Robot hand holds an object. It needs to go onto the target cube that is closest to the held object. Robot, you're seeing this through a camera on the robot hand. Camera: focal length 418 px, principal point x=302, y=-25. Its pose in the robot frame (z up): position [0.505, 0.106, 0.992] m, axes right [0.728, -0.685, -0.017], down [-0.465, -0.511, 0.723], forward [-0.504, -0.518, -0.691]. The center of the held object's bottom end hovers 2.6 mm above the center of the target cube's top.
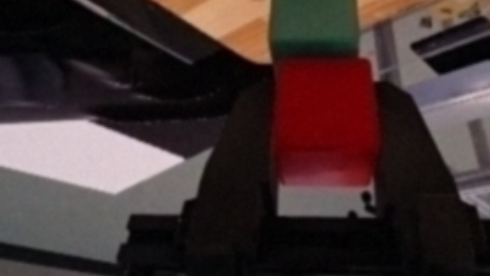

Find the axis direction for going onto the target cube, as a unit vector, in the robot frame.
[0.00, 0.00, -1.00]

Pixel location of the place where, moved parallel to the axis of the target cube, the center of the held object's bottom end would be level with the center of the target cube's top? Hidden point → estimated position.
x=324, y=74

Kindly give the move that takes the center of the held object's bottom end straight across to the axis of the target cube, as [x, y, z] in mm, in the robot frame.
[1.0, 5.8, 0.0]

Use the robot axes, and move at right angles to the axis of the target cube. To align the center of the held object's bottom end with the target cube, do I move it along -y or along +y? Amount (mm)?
+y, 5.8 mm

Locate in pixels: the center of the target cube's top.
x=315, y=66

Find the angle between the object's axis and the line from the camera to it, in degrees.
60 degrees

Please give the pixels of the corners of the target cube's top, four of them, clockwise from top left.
x=267, y=42, x=360, y=40, x=356, y=87, x=276, y=88

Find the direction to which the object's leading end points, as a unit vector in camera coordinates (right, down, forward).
[0.02, -0.71, 0.70]

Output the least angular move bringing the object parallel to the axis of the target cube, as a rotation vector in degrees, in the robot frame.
[1, -1, 0]

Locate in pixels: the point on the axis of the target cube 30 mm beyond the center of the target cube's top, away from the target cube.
x=315, y=158

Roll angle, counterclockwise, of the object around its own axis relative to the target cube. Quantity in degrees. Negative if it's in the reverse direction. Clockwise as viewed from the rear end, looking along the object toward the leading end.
-1

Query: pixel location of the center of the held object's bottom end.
x=324, y=81

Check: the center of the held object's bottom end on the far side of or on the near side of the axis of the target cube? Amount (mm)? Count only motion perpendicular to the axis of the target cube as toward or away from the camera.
Far side, 5.0 mm

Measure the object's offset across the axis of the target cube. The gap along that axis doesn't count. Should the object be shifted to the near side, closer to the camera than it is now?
Yes
